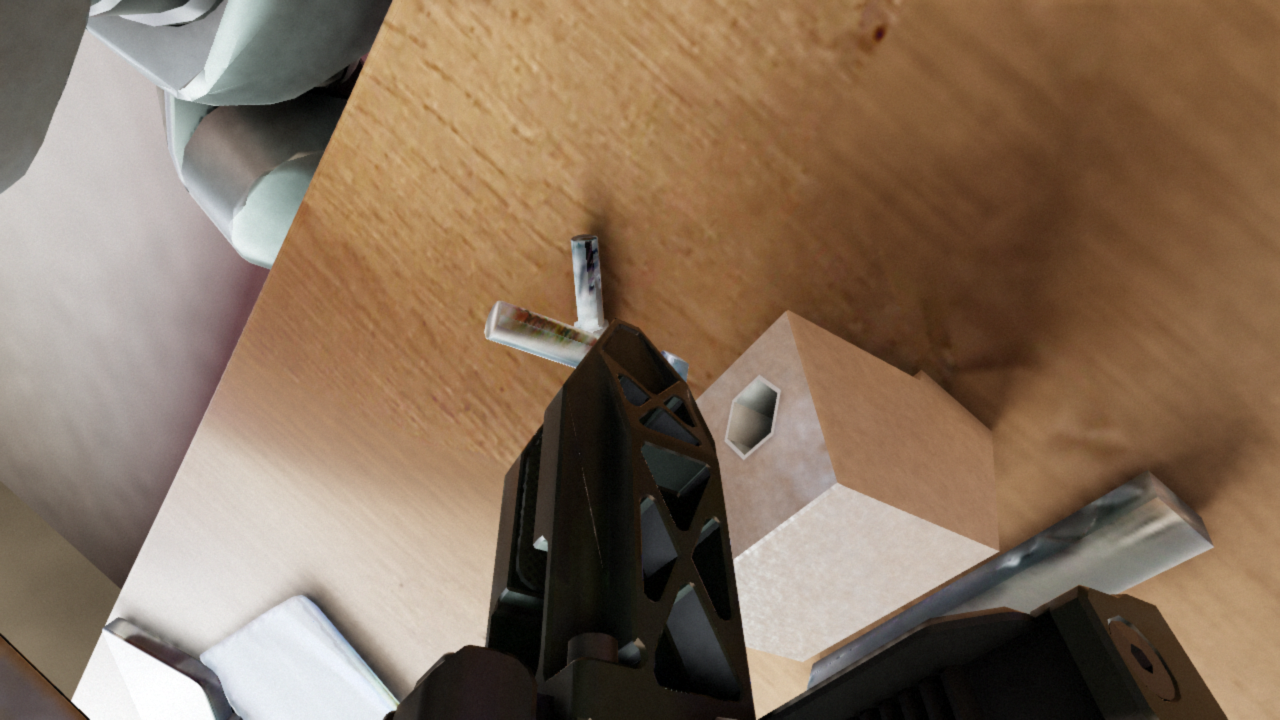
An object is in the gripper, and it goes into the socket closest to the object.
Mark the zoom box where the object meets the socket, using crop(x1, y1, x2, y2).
crop(420, 130, 780, 490)
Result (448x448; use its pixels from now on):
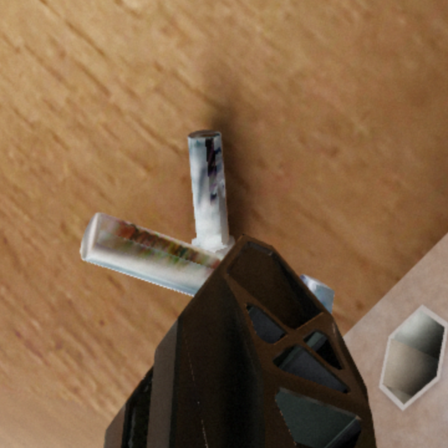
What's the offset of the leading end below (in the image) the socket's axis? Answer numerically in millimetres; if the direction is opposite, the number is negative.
0.0
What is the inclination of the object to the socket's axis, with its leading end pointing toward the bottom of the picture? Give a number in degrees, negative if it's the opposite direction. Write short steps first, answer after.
Leading end at (315, 313)
30 mm back along its center line: (156, 257)
If it were straight, that would be at (156, 242)
The difference has a component of 13.8 px toward the bottom of the picture
At about 6.56 px/mm, that's 13.8 / 6.56 = 2.1 mm
Its rear end leans asin(2.1 / 30) = 4° that way, so its leading end points toward the top of the picture
Answer: -4
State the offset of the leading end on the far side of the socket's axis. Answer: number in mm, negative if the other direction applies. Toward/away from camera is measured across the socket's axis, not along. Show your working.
Leading end at (315, 313), socket at (412, 356)
Gap along the axis ≈ 19.8 mm
Pushed straight in, it lands at (407, 353)
Its miss has a component of 6.1 px further from the camera
Scale that way ≈ 3.2 px/mm
Offset = 6.1 / 3.2 = 1.9 mm
Answer: 1.9
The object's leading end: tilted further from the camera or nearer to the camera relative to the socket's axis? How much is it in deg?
further, 5°
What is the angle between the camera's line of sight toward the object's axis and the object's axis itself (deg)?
58°
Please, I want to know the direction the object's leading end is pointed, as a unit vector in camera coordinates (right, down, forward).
[0.83, 0.29, 0.48]
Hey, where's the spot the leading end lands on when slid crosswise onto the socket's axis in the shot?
(320, 315)
